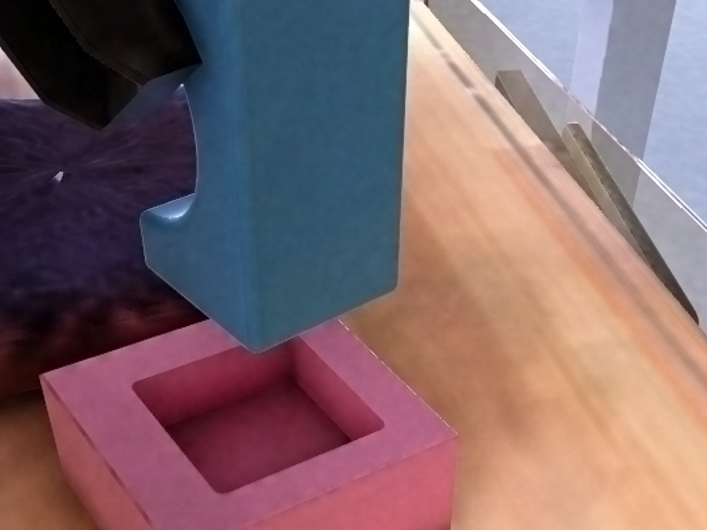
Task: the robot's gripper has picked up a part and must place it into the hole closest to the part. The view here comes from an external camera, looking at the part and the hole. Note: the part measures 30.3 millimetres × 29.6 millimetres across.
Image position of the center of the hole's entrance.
x=257, y=405
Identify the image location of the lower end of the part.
x=273, y=280
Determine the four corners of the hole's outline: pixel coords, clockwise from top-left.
x=127, y=384, x=290, y=327, x=388, y=426, x=218, y=496
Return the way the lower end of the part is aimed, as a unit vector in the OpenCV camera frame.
[-0.10, 0.69, 0.72]
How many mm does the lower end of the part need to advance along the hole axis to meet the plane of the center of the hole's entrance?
24.3 mm
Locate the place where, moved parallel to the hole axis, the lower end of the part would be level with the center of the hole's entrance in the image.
x=279, y=395
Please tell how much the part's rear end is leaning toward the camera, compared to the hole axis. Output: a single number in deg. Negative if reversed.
1
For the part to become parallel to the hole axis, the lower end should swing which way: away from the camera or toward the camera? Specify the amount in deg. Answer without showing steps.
toward, 1 degree
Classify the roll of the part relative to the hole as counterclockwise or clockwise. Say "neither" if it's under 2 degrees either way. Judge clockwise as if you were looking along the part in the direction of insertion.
counterclockwise
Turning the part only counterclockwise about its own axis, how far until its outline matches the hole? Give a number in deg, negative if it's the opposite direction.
-7
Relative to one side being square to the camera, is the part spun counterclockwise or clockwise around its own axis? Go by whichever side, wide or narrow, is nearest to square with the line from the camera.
counterclockwise
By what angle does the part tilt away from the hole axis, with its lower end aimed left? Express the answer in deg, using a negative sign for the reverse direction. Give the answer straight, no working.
0
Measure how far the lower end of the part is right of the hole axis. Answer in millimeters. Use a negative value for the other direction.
4.0
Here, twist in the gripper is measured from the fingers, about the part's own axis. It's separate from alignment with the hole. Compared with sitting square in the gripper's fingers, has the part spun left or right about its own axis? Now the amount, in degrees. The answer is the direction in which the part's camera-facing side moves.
0 degrees
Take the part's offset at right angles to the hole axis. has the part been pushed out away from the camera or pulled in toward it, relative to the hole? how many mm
pushed out away from the camera, 2.6 mm
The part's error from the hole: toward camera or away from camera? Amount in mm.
Away from camera, 2.6 mm.
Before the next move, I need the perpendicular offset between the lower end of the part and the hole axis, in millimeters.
4.7 mm
